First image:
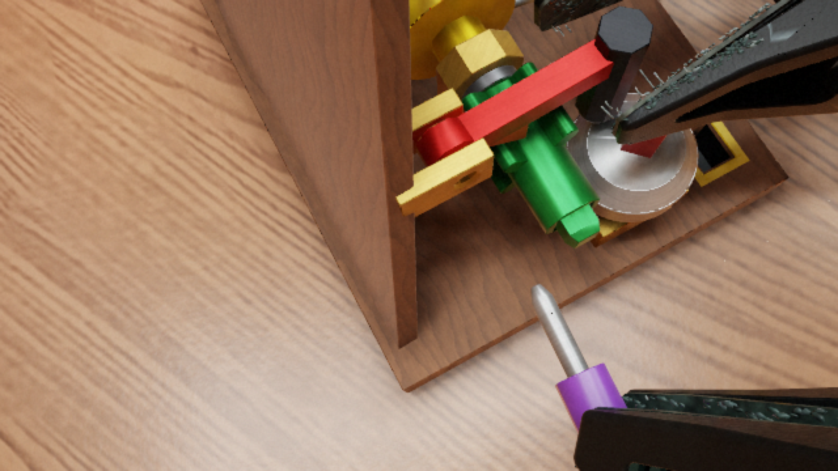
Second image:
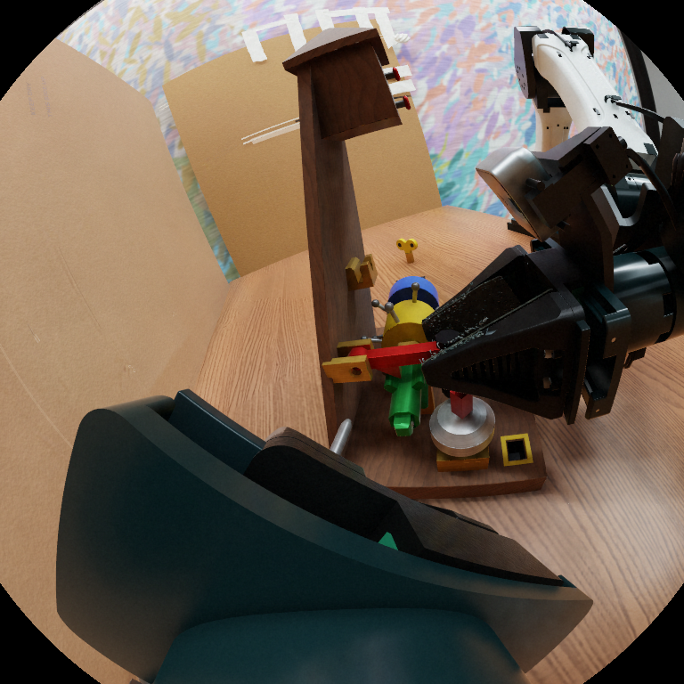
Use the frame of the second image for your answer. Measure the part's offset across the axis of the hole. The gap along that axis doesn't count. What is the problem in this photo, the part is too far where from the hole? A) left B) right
B
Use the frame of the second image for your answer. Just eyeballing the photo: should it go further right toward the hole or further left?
It should go further left.
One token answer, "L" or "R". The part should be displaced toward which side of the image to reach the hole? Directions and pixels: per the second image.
L
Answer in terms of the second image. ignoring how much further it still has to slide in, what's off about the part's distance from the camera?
it's too far
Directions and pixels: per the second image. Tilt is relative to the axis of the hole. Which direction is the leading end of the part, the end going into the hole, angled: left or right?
right
